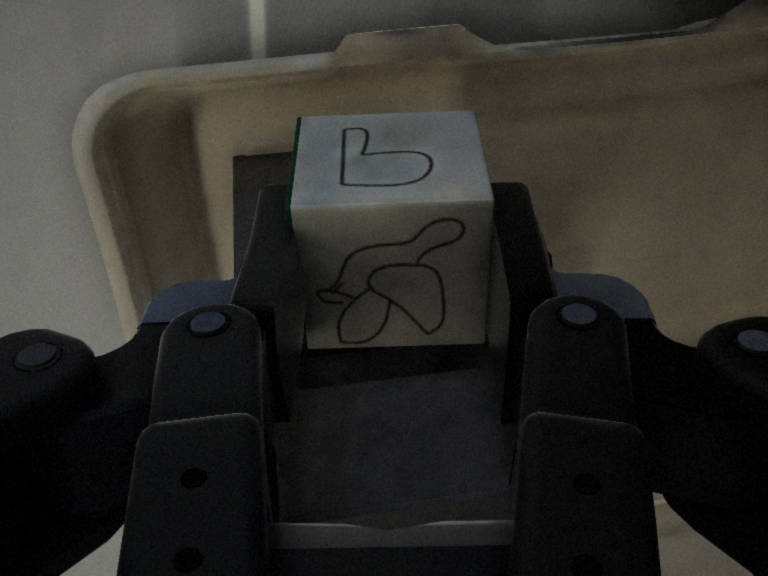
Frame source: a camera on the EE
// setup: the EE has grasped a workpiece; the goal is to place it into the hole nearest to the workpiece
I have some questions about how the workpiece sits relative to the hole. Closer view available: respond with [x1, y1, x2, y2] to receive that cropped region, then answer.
[160, 50, 560, 450]
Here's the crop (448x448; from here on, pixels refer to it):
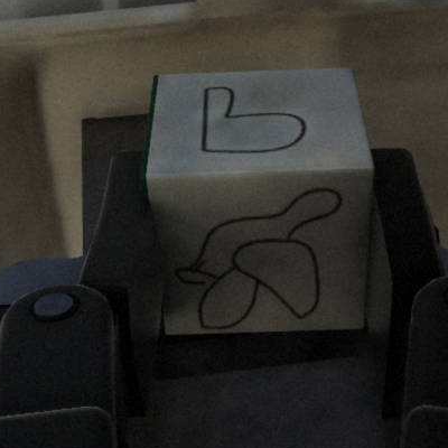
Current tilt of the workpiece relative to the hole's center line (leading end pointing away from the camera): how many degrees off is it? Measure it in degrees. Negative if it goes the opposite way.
4
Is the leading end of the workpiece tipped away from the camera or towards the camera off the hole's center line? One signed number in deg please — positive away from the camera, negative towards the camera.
4
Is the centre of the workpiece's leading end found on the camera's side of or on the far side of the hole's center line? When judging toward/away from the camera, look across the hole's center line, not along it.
far side
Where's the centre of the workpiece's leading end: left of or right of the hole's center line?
right
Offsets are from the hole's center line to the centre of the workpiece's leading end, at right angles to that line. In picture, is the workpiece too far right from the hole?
Yes
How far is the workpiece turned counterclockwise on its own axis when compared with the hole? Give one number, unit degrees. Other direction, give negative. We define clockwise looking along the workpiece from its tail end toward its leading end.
-9
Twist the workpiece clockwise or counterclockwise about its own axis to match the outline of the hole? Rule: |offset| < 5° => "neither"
counterclockwise
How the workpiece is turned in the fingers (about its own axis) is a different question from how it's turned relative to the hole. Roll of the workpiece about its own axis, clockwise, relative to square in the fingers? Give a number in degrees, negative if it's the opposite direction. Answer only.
-1
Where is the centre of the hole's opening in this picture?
(243, 309)
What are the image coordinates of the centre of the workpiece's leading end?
(260, 273)
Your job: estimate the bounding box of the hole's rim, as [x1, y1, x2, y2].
[140, 249, 361, 381]
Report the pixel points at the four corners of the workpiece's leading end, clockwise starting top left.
(170, 224), (348, 218), (365, 330), (157, 337)
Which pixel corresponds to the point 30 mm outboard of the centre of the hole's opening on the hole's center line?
(236, 149)
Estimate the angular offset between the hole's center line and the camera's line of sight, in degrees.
52°
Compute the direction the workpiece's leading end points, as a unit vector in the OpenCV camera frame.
[0.04, 0.77, 0.63]
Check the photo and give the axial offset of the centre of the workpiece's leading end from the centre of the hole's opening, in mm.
6 mm
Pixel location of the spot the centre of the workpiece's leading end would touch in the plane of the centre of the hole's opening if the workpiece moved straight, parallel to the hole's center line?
(261, 303)
